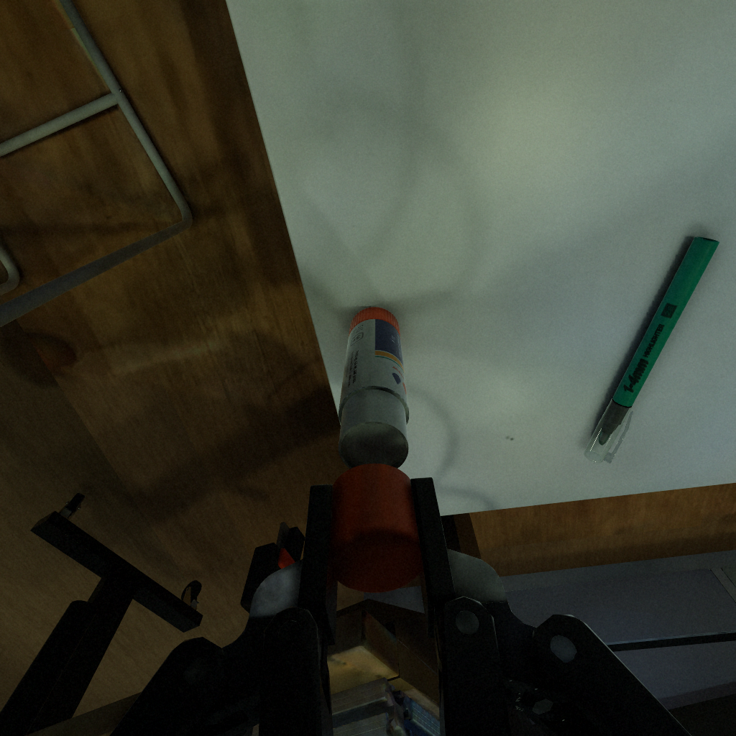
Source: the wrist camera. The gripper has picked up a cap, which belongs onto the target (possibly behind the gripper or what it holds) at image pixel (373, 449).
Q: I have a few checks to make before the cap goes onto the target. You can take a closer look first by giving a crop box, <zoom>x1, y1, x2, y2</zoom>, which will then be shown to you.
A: <zoom>270, 370, 500, 600</zoom>
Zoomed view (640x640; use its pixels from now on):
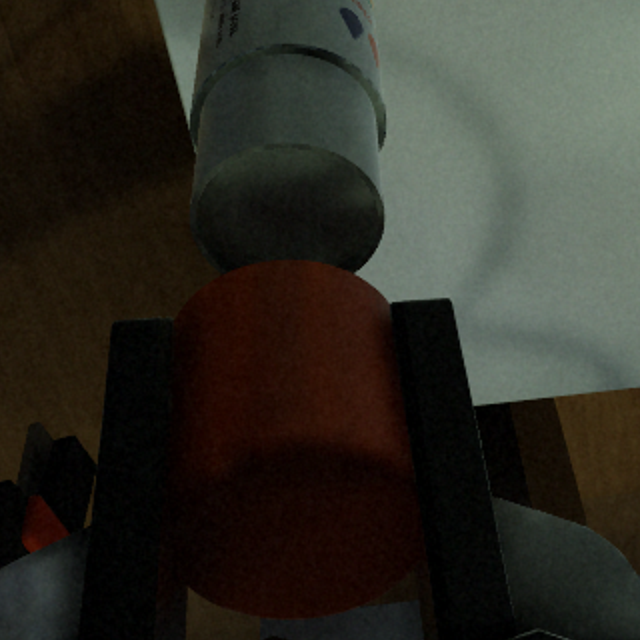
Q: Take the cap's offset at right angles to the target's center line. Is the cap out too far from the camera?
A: Yes
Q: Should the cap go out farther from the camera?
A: No
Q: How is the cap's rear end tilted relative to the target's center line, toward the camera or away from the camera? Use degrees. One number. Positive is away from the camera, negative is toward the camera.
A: -2
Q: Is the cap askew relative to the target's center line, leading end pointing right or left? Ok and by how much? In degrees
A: left, 3°
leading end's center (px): (285, 348)
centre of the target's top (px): (287, 221)
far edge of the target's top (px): (286, 294)
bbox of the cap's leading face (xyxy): [167, 257, 401, 431]
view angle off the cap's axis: 45°
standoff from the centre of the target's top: 12.1 mm
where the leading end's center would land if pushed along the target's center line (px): (286, 275)
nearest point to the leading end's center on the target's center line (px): (286, 292)
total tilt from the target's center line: 3°
